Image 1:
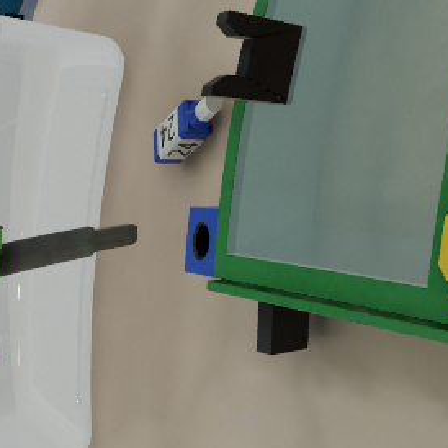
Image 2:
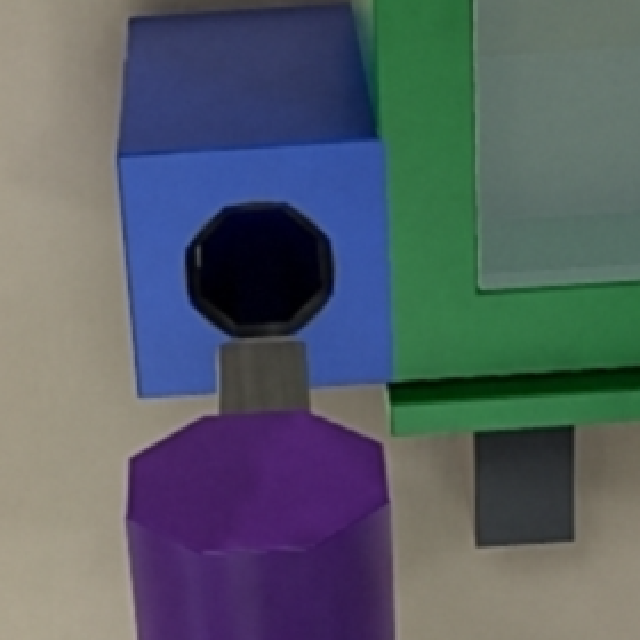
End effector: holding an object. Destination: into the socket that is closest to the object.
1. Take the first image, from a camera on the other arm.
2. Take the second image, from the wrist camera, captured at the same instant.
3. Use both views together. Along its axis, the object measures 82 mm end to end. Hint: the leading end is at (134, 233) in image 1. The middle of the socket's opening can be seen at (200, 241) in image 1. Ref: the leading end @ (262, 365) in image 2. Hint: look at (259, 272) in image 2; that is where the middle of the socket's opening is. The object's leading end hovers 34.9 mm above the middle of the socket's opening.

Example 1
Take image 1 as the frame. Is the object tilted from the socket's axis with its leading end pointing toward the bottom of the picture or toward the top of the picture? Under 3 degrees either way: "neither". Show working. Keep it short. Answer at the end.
Leading end at (134, 233)
30 mm back along its center line: (72, 244)
If it were straight, that would be at (72, 238)
The difference has a component of 5.9 px toward the bottom of the picture
At about 2.75 px/mm, that's 5.9 / 2.75 = 2.1 mm
Its rear end leans asin(2.1 / 30) = 4° that way, so its leading end points toward the top of the picture
=> up
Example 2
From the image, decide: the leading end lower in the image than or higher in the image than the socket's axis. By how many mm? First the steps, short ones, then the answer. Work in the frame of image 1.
Leading end at (134, 233), socket at (200, 241)
Gap along the axis ≈ 34.9 mm
Pushed straight in, it lands at (201, 228)
Its miss has a component of 12.8 px toward the top of the picture
Scale that way ≈ 2.4 px/mm
Offset = 12.8 / 2.4 = 5.3 mm
=> higher, 5.3 mm
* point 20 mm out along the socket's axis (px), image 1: (163, 244)
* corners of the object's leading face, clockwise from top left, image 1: (131, 223), (138, 224), (137, 242), (131, 241)
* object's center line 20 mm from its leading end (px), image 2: (267, 481)
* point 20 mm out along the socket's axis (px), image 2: (264, 351)
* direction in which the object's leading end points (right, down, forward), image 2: [-0.01, -0.52, 0.86]
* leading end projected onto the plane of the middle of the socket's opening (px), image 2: (254, 225)
